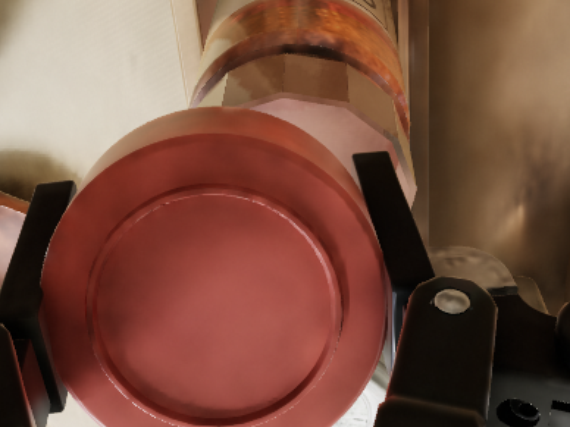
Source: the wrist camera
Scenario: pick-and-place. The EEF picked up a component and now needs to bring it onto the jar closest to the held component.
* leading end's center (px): x=219, y=261
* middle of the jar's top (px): x=294, y=195
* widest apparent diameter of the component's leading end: 315 px
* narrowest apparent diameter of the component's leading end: 301 px
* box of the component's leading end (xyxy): [62, 106, 376, 409]
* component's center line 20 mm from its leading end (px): x=214, y=308
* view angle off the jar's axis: 37°
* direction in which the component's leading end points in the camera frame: [0.01, -0.14, 0.99]
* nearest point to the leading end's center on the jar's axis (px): x=290, y=285

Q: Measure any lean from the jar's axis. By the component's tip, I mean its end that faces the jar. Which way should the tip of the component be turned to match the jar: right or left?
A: Right

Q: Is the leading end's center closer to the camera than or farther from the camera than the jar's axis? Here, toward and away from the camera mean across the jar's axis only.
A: closer

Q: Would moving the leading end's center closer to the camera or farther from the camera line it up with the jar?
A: farther

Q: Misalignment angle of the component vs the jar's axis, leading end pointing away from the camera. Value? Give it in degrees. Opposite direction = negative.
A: 22

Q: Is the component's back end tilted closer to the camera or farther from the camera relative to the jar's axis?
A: closer

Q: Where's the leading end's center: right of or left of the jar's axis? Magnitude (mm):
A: left, 13.2 mm

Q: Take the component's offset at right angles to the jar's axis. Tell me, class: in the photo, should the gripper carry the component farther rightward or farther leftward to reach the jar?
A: It should carry it farther rightward.
